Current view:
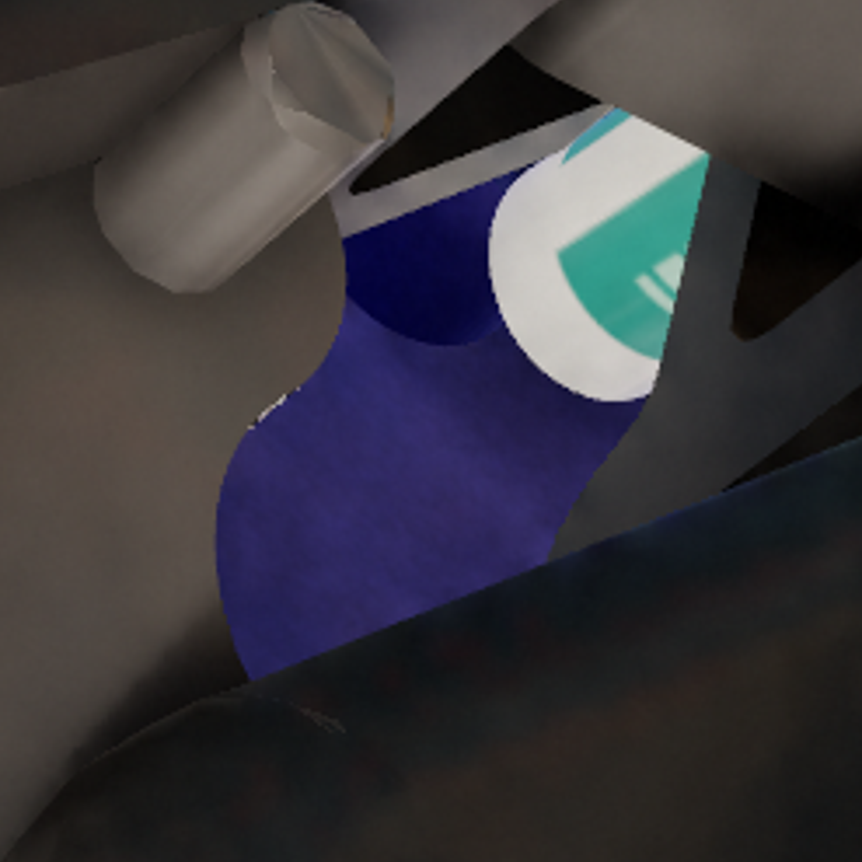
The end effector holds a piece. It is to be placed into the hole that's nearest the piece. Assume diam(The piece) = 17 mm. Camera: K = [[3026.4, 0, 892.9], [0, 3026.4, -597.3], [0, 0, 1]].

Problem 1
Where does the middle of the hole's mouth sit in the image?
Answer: (415, 226)
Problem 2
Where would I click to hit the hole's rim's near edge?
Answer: (341, 289)
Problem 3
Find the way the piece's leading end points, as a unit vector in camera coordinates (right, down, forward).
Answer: [-0.63, 0.54, 0.57]
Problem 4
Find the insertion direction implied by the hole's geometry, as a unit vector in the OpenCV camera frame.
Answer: [-0.62, 0.64, 0.45]
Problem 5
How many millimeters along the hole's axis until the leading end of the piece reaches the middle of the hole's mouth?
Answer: 11.8 mm
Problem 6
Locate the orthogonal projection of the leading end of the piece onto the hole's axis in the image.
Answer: (509, 139)
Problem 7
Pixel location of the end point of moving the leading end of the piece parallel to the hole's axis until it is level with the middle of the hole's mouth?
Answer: (492, 365)
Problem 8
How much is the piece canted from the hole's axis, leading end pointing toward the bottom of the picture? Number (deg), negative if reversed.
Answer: -5
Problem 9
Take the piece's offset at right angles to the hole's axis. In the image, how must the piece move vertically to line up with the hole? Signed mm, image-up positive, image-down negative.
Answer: +10.9 mm
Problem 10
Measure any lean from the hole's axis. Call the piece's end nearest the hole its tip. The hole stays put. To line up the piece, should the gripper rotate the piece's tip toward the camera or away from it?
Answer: Rotate the tip 7° toward the camera.
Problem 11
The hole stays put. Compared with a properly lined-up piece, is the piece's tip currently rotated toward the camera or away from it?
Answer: The tip is rotated 7° away from the camera.
